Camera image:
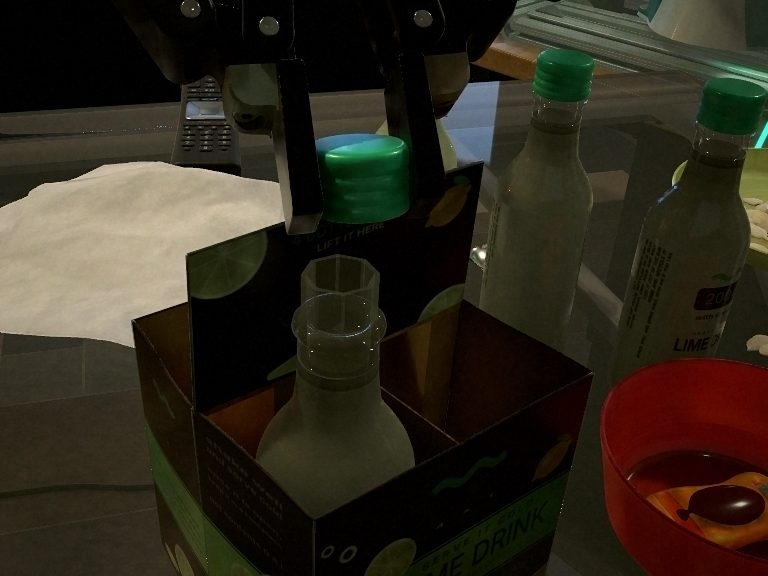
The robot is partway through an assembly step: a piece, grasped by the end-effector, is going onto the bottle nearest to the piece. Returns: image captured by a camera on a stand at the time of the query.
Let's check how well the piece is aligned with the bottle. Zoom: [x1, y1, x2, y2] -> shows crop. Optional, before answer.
[230, 130, 480, 380]
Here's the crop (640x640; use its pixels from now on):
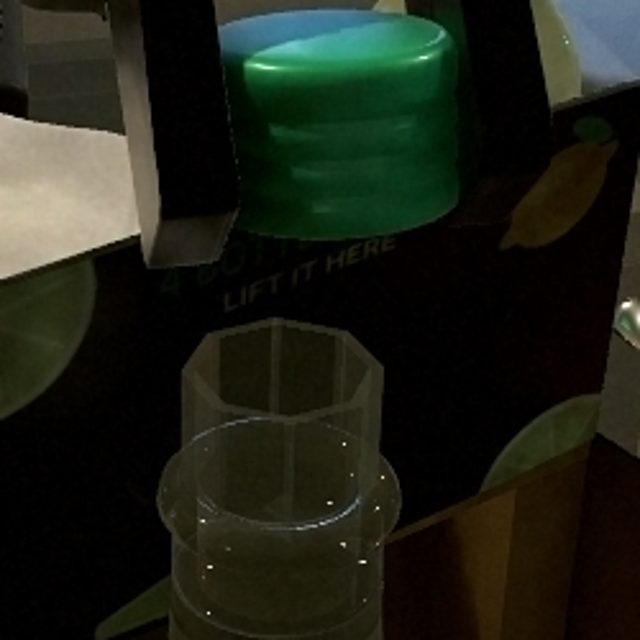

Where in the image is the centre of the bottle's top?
(283, 369)

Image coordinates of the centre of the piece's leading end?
(331, 202)

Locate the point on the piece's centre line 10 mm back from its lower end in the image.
(328, 104)

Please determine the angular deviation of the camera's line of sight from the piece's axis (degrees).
73

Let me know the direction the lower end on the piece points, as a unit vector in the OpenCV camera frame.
[0.02, 0.93, 0.38]

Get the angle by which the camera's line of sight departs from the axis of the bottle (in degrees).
58

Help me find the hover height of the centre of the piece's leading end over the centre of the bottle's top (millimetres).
17

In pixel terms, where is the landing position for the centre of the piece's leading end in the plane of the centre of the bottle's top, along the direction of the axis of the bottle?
(325, 351)

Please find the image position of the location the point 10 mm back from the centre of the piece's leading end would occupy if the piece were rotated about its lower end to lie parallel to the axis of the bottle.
(335, 110)

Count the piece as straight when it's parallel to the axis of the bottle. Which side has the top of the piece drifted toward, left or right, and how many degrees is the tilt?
Left, 4°

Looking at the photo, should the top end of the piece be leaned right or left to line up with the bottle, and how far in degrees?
Right, 4°

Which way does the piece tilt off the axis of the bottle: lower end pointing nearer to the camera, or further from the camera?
Nearer

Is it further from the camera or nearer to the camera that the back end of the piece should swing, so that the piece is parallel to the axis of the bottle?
Nearer

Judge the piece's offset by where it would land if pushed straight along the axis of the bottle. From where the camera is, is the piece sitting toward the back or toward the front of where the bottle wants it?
back
